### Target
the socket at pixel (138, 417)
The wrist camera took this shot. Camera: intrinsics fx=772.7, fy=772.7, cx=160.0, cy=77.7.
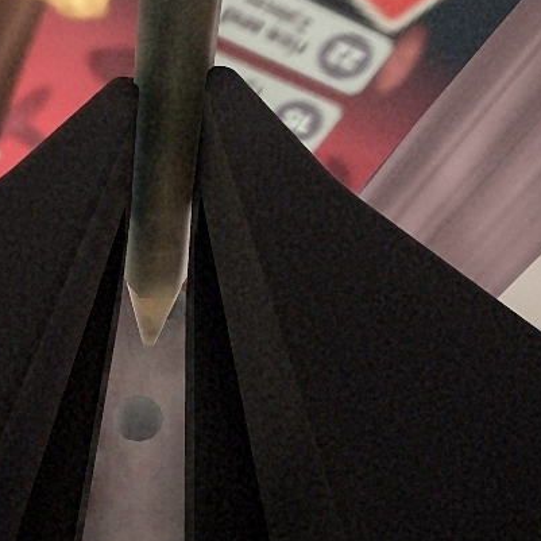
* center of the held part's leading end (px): (147, 358)
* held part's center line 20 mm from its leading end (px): (156, 253)
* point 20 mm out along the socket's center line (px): (146, 316)
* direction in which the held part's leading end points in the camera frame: [-0.07, 0.84, 0.53]
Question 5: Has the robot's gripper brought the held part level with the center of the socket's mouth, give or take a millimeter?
yes
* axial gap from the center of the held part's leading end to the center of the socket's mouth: 0 mm
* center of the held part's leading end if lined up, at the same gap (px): (138, 415)
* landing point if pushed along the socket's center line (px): (147, 360)
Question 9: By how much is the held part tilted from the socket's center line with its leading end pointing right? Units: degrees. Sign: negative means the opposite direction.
0
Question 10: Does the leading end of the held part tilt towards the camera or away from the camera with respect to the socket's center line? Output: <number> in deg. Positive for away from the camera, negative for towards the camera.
-2
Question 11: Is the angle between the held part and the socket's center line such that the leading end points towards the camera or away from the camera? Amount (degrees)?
2° towards
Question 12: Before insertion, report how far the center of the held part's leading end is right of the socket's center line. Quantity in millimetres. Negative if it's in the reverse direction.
1
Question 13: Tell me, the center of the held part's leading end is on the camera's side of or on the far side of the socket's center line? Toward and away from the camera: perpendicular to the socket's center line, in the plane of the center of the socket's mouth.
far side
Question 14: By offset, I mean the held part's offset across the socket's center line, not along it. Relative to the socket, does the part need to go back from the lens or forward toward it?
Forward toward the lens, 9 mm.
